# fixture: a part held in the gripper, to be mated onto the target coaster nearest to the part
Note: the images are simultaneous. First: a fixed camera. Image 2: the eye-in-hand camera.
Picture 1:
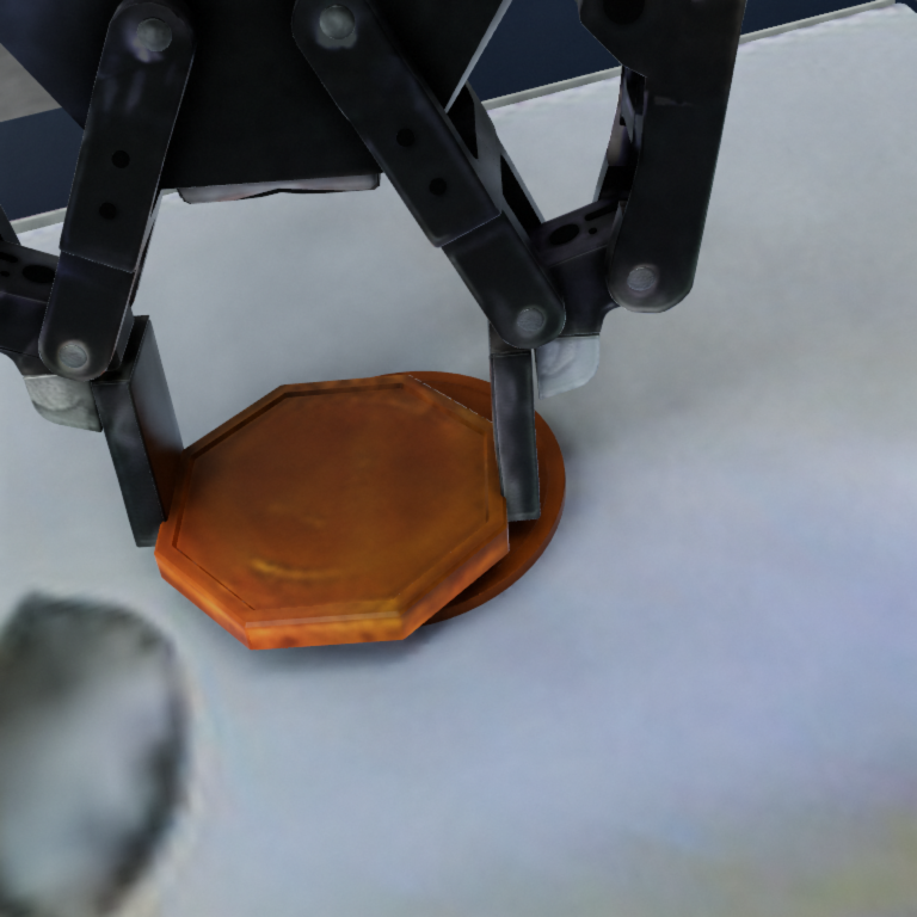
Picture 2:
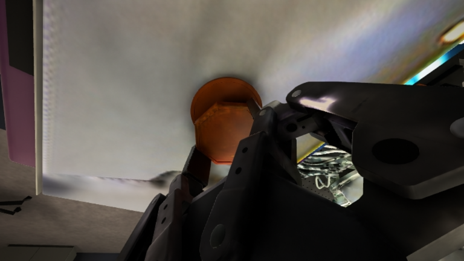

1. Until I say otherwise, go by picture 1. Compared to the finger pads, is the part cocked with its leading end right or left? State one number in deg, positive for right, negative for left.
0
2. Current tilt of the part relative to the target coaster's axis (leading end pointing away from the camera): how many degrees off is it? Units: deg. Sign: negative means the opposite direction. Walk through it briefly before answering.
Leading end at [339, 515]
10 mm back along its center line: [331, 476]
If it were straight, that would be at [328, 479]
The difference has a component of 2.5 px away from the camera
At about 3.91 px/mm, that's 2.5 / 3.91 = 0.6 mm
Its tail end leans asin(0.6 / 10) = 3° that way, so its leading end points towards the camera
=> -3
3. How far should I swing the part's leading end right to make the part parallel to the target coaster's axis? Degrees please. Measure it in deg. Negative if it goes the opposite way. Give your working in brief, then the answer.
Leading end at [339, 515]
10 mm back along its center line: [331, 476]
If it were straight, that would be at [328, 479]
The difference has a component of 3.8 px right
At about 5.51 px/mm, that's 3.8 / 5.51 = 0.7 mm
Its tail end leans asin(0.7 / 10) = 4° that way, so its leading end points left
=> +4
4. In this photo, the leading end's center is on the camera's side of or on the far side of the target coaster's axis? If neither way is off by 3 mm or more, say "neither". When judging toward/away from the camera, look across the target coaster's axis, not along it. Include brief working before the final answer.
Picture 1: leading end at [339, 515], target coaster at [396, 483]
Picture 2: leading end at [230, 134], target coaster at [227, 114]
Let g be the gap along the axis, d the offset away from picture 1's camera, and s the offset to the right in picture 1
s ≈ -12.2 mm
In picture 1 it looks -3.2 mm out along the axis: 0.69 g + 0.72 d + 0.02 s = -3.2
In picture 2 it looks 19.0 mm out along the axis: 0.49 g - 0.6 d - 0.64 s = 19.0
Solving: g = 8.2 mm, d = -12.0 mm
=> Camera's side
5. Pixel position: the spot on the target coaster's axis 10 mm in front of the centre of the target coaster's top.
[388, 449]
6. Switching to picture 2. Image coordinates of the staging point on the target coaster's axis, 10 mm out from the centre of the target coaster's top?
[227, 120]
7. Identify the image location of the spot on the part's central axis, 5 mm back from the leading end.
[230, 137]
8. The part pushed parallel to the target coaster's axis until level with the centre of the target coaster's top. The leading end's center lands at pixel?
[229, 129]
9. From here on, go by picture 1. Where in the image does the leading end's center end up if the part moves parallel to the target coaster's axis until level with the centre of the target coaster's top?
[347, 543]
